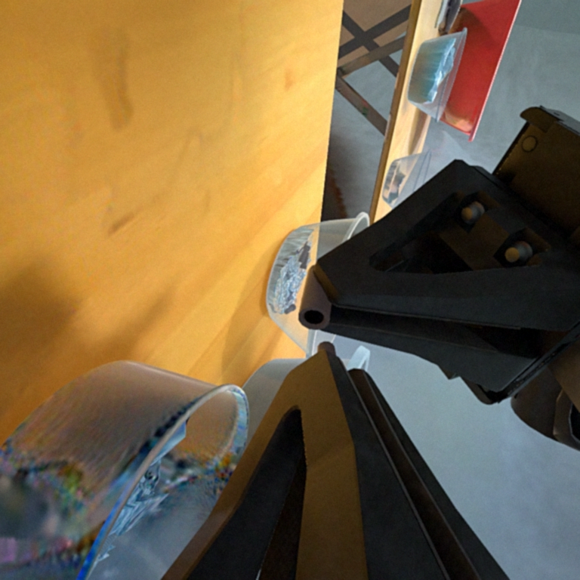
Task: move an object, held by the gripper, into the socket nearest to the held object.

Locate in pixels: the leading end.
(325, 348)
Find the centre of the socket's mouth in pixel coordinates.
(313, 318)
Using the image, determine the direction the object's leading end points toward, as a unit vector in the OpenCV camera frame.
[0.03, -0.47, 0.88]
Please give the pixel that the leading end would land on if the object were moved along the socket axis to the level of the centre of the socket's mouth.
(328, 329)
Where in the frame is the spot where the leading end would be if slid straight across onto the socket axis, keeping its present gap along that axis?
(310, 337)
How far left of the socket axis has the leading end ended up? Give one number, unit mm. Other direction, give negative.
-4
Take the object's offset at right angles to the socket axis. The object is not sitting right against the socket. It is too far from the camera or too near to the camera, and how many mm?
Too far from the camera, by 3 mm.
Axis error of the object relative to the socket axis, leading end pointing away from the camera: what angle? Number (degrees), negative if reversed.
11
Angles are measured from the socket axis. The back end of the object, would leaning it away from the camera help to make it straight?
Yes
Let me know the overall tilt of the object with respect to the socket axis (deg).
14°
